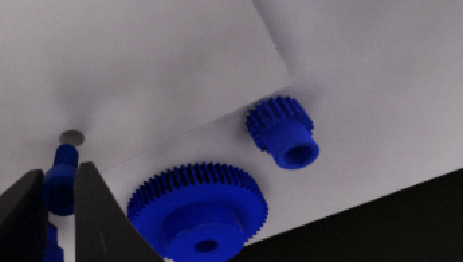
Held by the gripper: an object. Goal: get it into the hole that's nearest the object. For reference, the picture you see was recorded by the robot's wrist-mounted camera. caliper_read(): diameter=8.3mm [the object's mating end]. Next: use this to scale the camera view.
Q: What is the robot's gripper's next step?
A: Tilt the object's tail end 5° right and 26° to the far side, pivoting on its leading end. Move the object 2.0 mm right. Then push it straight in.
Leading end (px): [67, 154]
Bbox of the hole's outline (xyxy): [59, 130, 84, 148]
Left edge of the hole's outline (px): [59, 140]
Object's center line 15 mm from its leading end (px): [64, 174]
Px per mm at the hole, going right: 2.7
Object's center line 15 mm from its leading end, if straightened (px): [69, 191]
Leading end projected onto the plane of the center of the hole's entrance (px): [66, 140]
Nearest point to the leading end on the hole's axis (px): [72, 154]
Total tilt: 27°
